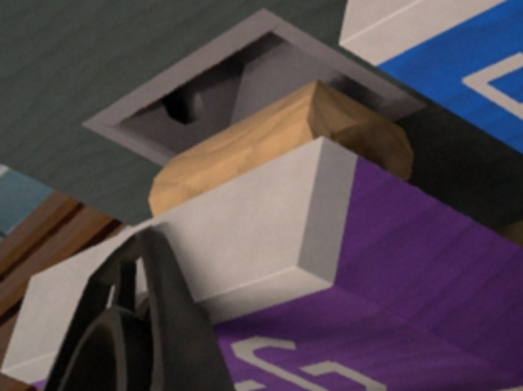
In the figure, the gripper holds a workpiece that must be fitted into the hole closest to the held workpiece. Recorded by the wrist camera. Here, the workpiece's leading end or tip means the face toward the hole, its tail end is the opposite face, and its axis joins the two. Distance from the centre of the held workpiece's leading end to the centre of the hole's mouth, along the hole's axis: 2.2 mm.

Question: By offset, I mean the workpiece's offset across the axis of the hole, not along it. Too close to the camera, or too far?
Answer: Too far.
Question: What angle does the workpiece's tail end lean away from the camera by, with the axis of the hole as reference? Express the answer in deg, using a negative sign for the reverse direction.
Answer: -1
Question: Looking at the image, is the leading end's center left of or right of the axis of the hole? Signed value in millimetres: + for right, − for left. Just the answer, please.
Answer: 6.7
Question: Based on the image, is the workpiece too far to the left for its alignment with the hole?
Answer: No
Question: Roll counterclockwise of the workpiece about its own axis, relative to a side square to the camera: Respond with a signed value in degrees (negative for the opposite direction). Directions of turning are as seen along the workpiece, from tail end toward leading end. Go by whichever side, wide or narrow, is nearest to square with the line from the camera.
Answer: -31
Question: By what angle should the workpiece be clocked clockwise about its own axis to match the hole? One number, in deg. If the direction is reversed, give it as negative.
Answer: 0
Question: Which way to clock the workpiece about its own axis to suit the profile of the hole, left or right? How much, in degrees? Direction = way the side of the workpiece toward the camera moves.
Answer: 0 deg
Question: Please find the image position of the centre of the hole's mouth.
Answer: [240, 115]
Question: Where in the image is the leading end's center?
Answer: [280, 144]
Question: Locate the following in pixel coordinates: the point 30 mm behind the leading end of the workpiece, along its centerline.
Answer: [237, 335]
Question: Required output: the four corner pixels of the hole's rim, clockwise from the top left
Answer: [112, 127], [269, 33], [387, 101], [217, 180]
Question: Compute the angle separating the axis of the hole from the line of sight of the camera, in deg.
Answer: 61 deg
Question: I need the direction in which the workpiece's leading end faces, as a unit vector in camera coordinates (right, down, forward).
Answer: [0.22, -0.83, 0.51]
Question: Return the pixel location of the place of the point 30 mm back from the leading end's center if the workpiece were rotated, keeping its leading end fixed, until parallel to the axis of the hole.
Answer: [237, 337]
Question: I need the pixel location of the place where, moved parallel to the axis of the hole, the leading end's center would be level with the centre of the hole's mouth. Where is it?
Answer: [283, 131]
